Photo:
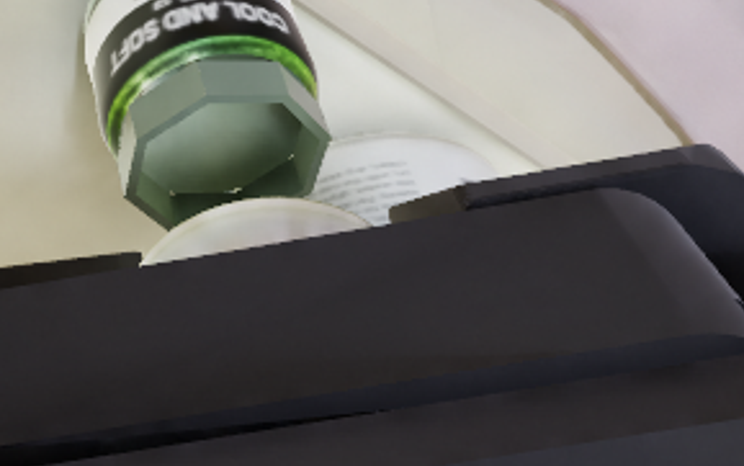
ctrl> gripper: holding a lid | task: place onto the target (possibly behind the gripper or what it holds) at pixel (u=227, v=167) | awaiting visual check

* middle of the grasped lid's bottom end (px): x=268, y=299
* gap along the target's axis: 22 mm
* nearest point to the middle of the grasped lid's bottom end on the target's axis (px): x=266, y=301
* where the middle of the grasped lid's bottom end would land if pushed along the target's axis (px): x=229, y=165
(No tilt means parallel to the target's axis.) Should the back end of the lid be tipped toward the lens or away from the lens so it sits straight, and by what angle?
Away from the lens, 8°
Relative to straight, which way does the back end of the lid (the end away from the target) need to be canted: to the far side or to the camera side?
Far side
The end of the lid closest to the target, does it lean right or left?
It leans right.
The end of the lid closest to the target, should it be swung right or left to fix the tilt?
It should be swung left.
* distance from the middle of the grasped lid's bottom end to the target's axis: 0 mm
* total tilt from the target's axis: 11°
